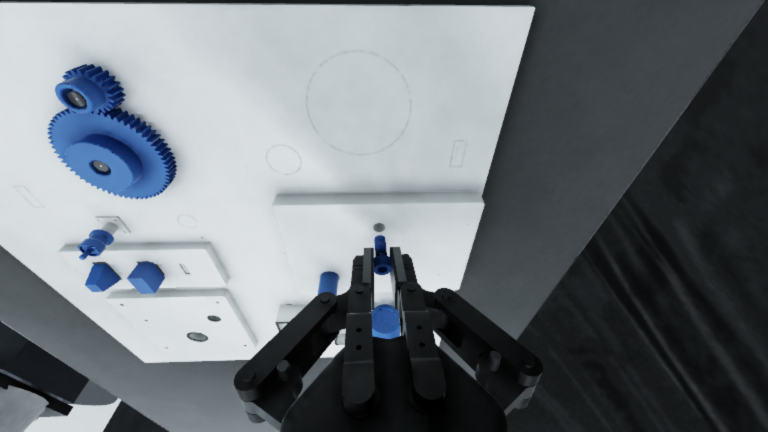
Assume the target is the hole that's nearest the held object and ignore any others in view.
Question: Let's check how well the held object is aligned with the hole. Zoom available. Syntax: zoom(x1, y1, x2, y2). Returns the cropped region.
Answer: zoom(330, 200, 430, 300)
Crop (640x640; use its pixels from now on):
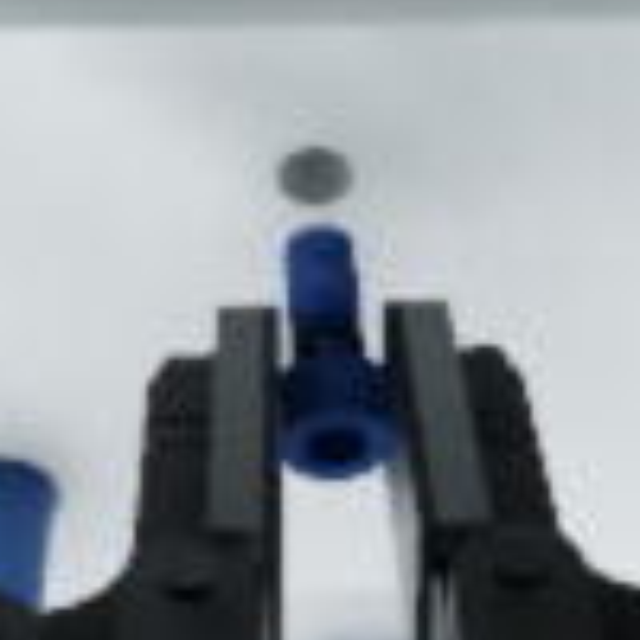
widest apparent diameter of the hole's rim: 76 px
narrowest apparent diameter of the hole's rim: 56 px
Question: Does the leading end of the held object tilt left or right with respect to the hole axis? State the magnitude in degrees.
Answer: left, 3°
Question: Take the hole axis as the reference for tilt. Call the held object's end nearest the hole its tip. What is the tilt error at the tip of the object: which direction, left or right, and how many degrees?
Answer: Left, 3°
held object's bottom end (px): (318, 246)
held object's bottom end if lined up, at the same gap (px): (316, 222)
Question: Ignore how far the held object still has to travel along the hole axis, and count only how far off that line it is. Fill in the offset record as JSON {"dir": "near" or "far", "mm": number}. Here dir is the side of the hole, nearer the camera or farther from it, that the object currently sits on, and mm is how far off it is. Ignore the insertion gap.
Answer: {"dir": "far", "mm": 3.8}
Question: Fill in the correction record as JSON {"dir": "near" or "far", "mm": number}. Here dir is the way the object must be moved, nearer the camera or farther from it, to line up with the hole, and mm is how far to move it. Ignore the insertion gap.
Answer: {"dir": "near", "mm": 3.8}
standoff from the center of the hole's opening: 7.5 mm
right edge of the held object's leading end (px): (353, 243)
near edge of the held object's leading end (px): (317, 222)
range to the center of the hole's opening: 22.1 cm
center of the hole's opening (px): (315, 177)
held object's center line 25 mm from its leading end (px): (335, 422)
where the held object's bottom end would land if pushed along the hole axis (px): (316, 200)
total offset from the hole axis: 3.8 mm
